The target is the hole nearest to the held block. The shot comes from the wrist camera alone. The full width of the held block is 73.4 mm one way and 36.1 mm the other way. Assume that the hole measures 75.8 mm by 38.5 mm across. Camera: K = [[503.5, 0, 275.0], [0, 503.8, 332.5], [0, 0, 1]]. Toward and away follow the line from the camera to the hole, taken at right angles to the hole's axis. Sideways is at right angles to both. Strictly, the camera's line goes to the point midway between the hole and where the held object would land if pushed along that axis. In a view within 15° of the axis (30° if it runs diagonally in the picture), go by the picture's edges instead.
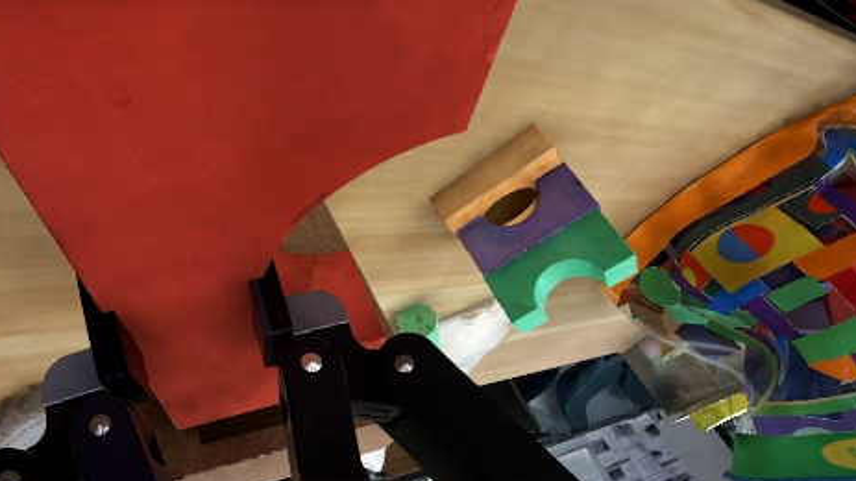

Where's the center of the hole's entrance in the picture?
[278, 378]

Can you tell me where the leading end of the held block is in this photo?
[263, 361]

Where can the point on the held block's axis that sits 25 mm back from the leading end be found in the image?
[260, 331]

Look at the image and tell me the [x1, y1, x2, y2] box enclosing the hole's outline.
[175, 325, 375, 445]

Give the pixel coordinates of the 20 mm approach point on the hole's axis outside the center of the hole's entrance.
[291, 354]

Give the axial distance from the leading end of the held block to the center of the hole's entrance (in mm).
13.1 mm

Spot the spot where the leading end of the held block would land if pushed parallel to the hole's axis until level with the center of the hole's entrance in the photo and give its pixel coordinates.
[256, 377]

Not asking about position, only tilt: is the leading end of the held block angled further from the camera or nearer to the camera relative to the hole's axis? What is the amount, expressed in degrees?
Further, 11°

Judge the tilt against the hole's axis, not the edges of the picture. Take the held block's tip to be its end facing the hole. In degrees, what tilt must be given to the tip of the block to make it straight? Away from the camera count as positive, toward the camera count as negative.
-11°

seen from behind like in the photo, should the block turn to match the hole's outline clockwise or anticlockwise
anticlockwise

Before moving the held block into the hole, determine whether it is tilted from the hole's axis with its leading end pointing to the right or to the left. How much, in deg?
Right, 12°

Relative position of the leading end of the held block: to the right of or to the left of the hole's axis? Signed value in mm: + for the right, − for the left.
-8.1

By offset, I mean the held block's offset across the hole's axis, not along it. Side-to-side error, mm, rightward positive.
-8.1 mm

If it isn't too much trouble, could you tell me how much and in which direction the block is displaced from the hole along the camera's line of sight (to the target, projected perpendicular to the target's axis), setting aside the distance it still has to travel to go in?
4.3 mm toward the camera

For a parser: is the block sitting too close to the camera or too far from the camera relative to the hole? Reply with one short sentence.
It is too close to the camera.
